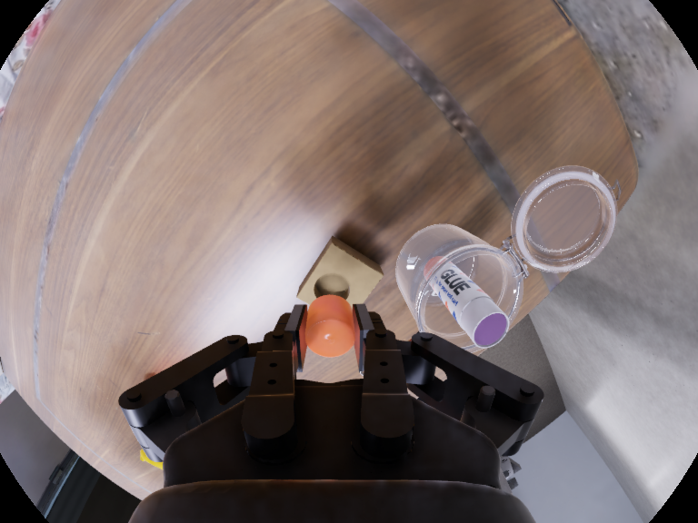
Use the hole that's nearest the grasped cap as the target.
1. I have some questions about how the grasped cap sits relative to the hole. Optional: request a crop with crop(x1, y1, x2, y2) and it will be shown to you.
crop(270, 240, 400, 370)
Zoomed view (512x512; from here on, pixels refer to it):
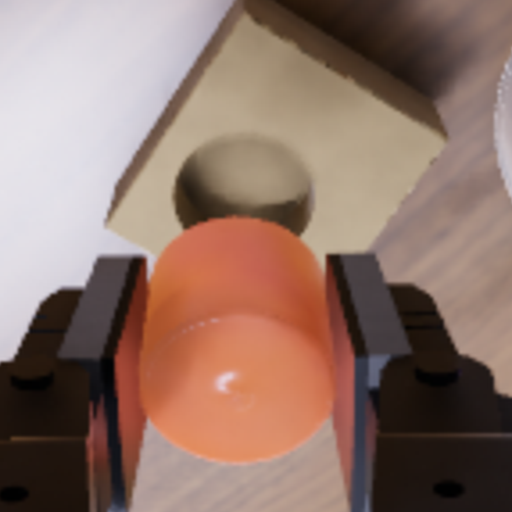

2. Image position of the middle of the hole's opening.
[243, 198]

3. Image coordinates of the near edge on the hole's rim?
[246, 132]

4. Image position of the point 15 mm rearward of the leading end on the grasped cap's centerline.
[237, 351]

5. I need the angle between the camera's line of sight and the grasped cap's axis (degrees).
32°

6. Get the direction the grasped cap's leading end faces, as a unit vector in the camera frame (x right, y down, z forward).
[-0.06, -0.35, 0.93]

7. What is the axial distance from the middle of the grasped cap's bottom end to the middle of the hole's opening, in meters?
0.0515 m

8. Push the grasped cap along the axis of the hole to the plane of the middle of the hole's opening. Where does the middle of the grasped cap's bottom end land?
[242, 161]

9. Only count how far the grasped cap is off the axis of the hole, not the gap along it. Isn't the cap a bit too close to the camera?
Yes

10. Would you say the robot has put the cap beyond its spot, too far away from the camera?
No

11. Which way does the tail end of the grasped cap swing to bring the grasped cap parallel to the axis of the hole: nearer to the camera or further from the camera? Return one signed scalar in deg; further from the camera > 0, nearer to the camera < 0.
-1

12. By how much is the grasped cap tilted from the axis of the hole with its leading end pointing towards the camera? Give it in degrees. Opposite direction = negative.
+1

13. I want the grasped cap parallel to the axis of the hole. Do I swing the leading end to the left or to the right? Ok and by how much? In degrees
Right, 1°

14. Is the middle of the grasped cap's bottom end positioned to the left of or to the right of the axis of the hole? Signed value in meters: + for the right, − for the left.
-0.0006
